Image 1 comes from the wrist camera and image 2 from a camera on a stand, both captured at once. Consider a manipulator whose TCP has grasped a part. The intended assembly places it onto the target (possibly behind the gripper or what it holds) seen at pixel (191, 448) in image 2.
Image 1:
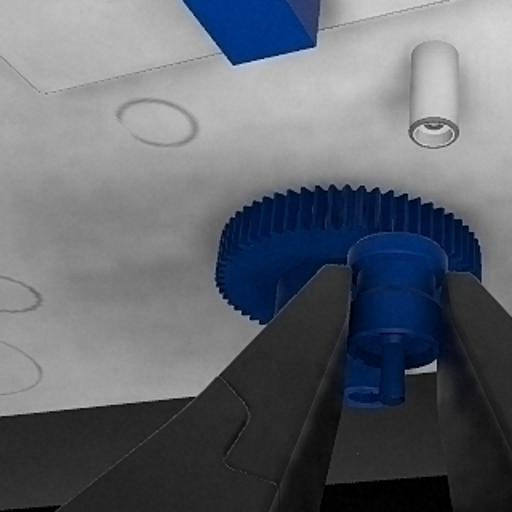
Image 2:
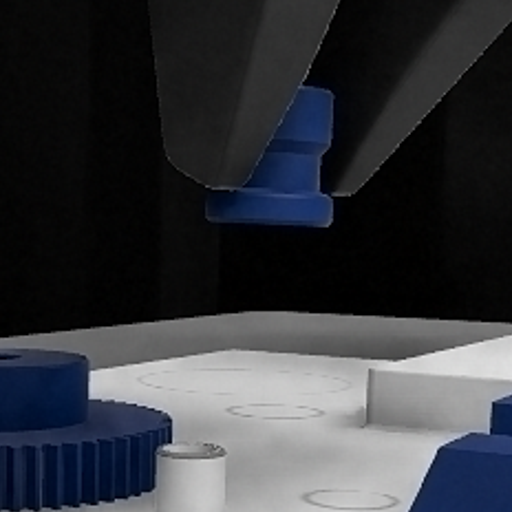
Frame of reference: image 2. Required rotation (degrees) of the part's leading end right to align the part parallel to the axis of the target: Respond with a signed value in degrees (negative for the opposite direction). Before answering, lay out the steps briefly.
Leading end at (268, 224)
10 mm back along its center line: (272, 135)
If it were straight, that would be at (270, 135)
The difference has a component of 1.8 px right
At about 8.77 px/mm, that's 1.8 / 8.77 = 0.2 mm
Its rear end leans asin(0.2 / 10) = 1° that way, so its leading end points left
Final answer: 1
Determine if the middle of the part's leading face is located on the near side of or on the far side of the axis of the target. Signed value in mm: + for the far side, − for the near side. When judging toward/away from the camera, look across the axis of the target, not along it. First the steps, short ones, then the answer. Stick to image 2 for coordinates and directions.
Image 2: leading end at (268, 224), target at (191, 448)
Image 1: leading end at (397, 255), target at (433, 135)
Let g be the gap along the axis, d the offset away from image 2's camera, and s the offset to the right in image 2
s ≈ 8.4 mm
In image 2 it looks 25.9 mm out along the axis: 0.99 g + 0.17 d - 0.01 s = 25.9
In image 1 it looks -5.0 mm across the axis (right is positive): -0.69 d - 0.72 s = -5.0
Solving: g = 26.5 mm, d = -1.5 mm
Final answer: -1.5
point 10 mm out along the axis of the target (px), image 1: (433, 185)
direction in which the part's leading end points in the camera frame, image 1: [0.04, -0.84, 0.54]
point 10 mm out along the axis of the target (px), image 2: (193, 364)
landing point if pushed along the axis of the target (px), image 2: (261, 452)
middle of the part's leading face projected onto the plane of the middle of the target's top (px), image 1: (402, 109)
